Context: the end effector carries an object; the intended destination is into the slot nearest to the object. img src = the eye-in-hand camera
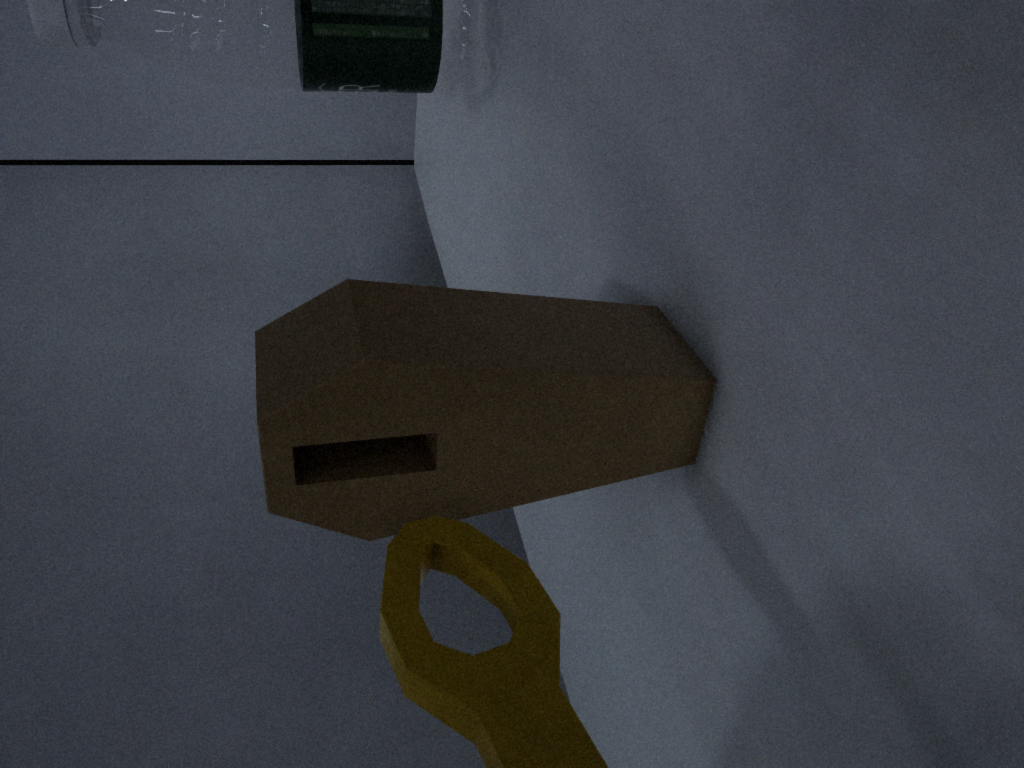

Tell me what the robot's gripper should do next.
Swing the object's rear end 12 deg left and 5 deg toward the camera, pivoting on its leading end. Shift the object 7 mm left and 1 mm away from the camera. Then guide it straight in.
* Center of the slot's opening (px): (367, 459)
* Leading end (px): (419, 533)
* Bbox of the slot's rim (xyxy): [292, 432, 437, 485]
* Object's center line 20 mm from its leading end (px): (462, 613)
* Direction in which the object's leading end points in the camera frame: [-0.45, -0.57, 0.69]

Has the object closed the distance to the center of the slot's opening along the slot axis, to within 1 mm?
No
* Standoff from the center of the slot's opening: 27 mm
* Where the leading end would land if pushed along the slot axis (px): (399, 446)
